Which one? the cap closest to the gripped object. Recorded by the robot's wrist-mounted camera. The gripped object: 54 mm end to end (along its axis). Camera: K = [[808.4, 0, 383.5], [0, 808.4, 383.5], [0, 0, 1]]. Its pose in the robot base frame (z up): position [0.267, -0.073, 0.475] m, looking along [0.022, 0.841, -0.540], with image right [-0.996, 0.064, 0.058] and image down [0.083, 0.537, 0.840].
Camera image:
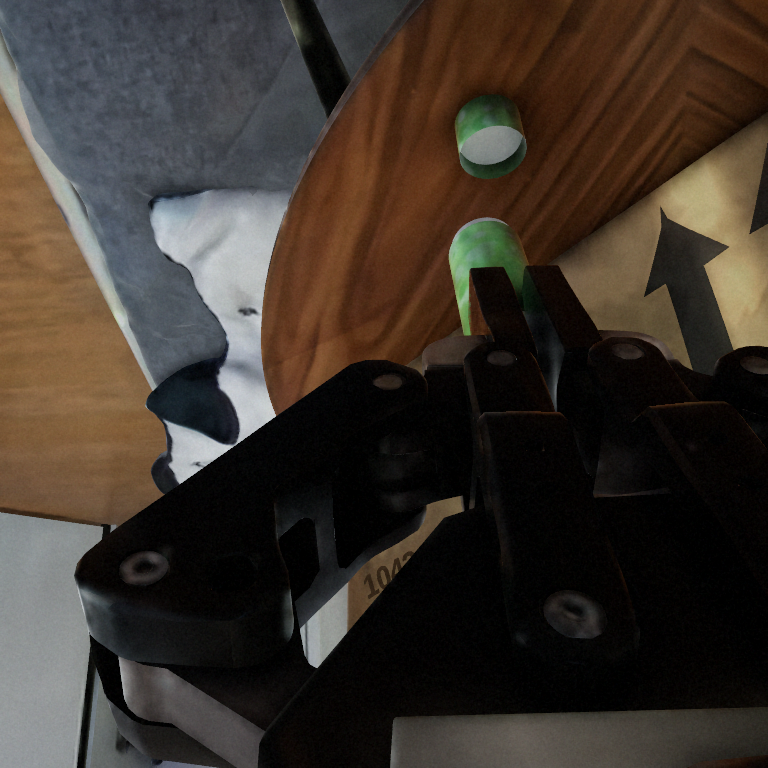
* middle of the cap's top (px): [490, 141]
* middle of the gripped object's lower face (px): [482, 244]
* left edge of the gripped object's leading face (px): [450, 252]
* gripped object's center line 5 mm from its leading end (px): [485, 254]
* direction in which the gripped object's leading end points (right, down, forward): [-0.05, -0.63, 0.78]
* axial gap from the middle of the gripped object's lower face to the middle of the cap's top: 36.1 mm
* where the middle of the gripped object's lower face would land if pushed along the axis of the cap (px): [466, 146]
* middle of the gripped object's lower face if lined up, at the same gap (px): [509, 239]
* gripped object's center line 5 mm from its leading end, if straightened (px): [485, 260]
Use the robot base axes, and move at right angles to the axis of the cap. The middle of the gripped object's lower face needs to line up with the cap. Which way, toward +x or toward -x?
-x
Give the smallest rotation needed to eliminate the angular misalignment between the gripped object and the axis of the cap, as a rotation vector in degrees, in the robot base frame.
[-18, 1, 0]
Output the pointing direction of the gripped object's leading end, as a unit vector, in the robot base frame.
[0.01, 0.31, -0.95]
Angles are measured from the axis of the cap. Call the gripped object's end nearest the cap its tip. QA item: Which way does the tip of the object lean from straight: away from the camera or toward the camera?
The tip leans 18° away from the camera.
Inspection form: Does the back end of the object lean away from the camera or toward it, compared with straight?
The back end leans 18° toward the camera.
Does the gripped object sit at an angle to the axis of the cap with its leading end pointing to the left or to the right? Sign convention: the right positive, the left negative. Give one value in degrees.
-4
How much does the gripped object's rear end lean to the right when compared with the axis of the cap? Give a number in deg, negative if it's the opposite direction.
4
